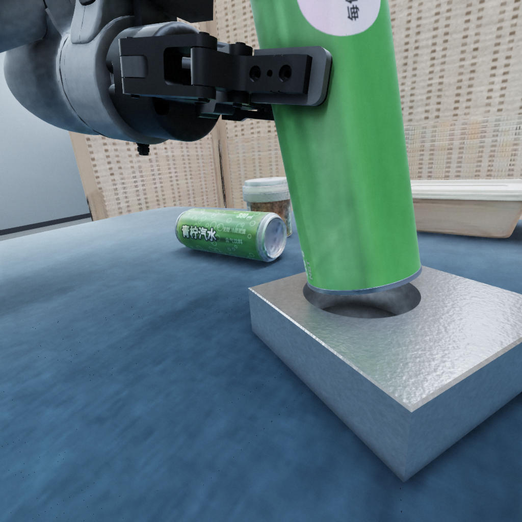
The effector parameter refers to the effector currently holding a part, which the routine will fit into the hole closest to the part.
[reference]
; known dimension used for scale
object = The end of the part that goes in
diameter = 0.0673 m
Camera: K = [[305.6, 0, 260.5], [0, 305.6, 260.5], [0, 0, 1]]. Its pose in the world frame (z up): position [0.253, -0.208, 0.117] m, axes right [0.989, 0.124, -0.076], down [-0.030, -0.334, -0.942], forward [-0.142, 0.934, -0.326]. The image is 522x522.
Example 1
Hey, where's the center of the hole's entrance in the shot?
[358, 290]

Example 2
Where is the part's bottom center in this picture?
[361, 274]

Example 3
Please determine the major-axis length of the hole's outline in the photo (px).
118 px

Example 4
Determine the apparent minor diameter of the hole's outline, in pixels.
48 px

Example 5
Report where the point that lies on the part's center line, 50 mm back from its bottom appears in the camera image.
[347, 194]

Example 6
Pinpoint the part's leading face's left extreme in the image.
[308, 280]

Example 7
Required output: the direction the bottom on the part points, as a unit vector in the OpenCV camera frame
[0.23, 0.95, 0.21]

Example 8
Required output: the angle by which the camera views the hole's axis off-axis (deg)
65 degrees

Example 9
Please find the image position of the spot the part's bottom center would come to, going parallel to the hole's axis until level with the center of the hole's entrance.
[360, 288]

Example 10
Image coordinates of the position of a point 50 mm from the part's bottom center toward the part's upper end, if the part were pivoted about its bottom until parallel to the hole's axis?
[364, 192]

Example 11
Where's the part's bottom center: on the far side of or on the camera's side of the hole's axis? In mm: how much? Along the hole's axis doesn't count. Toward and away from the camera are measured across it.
Far side, 3 mm

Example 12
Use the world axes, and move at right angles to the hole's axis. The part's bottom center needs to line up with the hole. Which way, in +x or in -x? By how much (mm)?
-x, 2 mm

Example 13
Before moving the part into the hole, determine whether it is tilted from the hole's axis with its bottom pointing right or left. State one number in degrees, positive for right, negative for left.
+10

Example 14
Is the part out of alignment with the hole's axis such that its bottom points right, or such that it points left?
Right

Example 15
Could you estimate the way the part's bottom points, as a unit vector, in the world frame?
[0.16, -0.09, -0.98]

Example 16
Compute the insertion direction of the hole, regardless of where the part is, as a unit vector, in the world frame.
[0.00, 0.00, -1.00]

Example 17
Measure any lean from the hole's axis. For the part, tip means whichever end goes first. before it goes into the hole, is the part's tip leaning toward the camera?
yes

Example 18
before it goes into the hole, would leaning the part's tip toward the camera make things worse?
yes

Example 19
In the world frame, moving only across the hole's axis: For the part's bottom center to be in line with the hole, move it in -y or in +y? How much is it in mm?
-y, 3 mm
